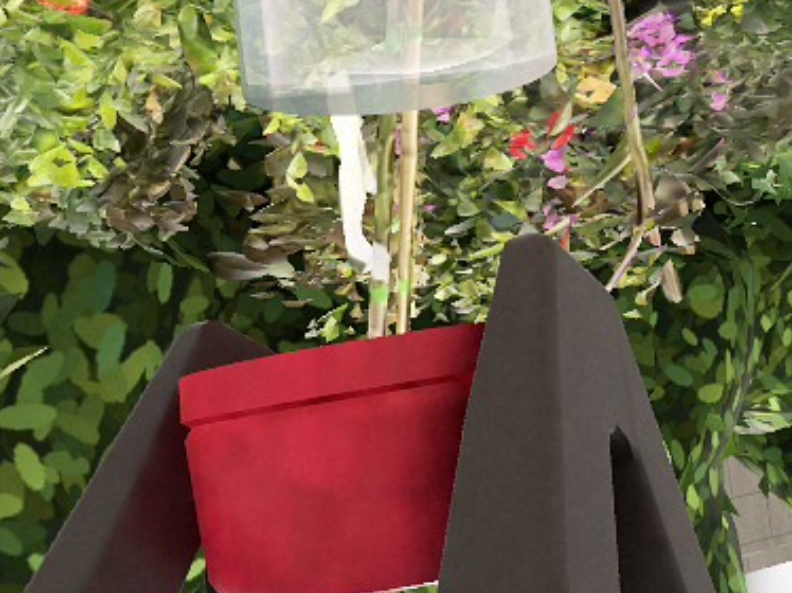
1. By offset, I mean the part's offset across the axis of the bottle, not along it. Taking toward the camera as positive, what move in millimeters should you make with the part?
8.2 mm
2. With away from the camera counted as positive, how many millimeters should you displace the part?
-8.2 mm
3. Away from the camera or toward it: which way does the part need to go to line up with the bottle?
toward
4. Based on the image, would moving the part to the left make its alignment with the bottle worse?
Yes
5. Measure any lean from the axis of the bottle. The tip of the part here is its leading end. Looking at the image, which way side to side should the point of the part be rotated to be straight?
Right
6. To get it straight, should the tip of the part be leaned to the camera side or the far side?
Lean it 2.2° to the camera side.
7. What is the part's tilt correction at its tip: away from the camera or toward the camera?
The tip needs 2.2° toward the camera.
